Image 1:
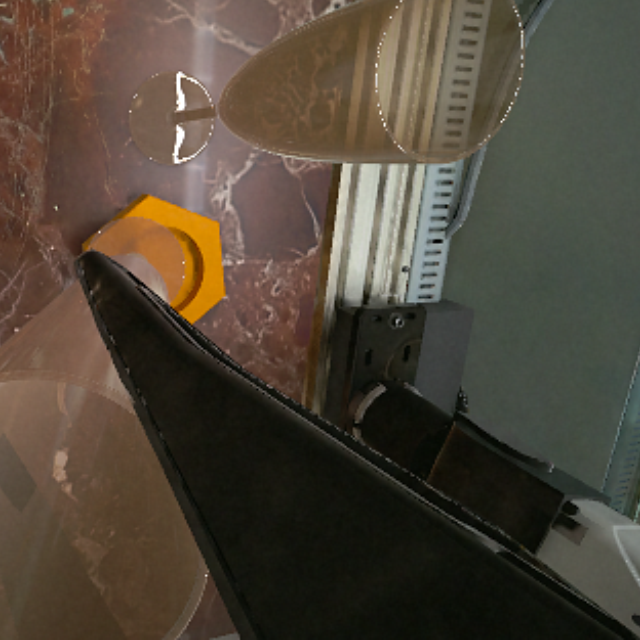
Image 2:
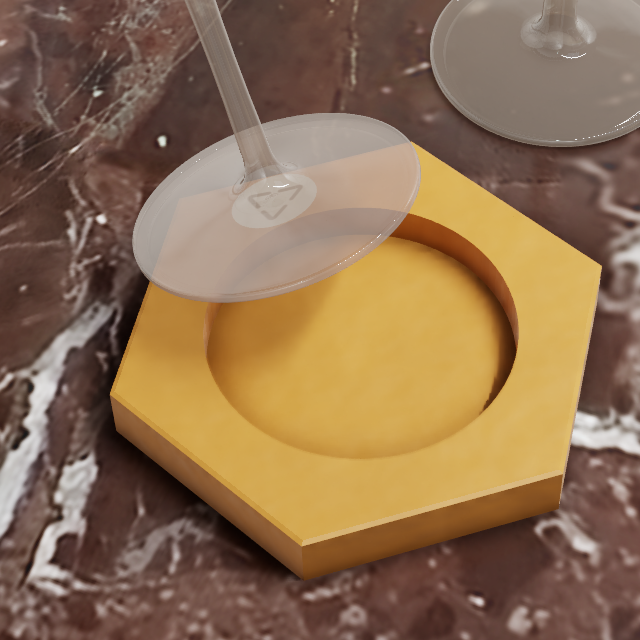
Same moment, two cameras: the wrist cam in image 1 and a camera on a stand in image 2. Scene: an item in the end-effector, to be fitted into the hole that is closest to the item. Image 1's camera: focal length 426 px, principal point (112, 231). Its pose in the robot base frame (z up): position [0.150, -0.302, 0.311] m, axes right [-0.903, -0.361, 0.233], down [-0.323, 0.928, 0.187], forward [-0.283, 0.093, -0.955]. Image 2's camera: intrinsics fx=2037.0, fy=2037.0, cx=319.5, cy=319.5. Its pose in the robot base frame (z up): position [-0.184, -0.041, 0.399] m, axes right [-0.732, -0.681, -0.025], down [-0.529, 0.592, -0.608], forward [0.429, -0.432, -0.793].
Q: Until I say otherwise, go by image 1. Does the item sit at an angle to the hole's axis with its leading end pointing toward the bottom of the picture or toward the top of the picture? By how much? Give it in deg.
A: down, 8 degrees
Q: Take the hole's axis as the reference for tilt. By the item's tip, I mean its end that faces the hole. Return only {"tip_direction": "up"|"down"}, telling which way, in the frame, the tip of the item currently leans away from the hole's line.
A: {"tip_direction": "down"}
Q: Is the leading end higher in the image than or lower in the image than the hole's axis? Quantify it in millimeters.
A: higher, 12.5 mm
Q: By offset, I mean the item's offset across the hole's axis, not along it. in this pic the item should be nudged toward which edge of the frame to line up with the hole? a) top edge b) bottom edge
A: b
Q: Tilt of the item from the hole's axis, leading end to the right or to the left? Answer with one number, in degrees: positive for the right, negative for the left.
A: +19
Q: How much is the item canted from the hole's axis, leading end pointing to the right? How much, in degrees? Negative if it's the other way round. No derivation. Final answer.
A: +19
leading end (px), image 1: (134, 267)
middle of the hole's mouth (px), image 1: (159, 273)
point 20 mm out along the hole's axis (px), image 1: (168, 281)
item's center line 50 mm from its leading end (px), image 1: (130, 279)
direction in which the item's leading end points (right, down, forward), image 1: [0.10, -0.06, 0.99]
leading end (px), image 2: (276, 207)
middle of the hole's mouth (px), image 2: (360, 327)
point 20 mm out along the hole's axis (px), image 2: (359, 274)
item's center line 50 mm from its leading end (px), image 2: (210, 27)
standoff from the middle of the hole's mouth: 19.7 mm
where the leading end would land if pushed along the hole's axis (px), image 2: (279, 260)
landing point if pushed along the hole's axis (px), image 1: (126, 259)
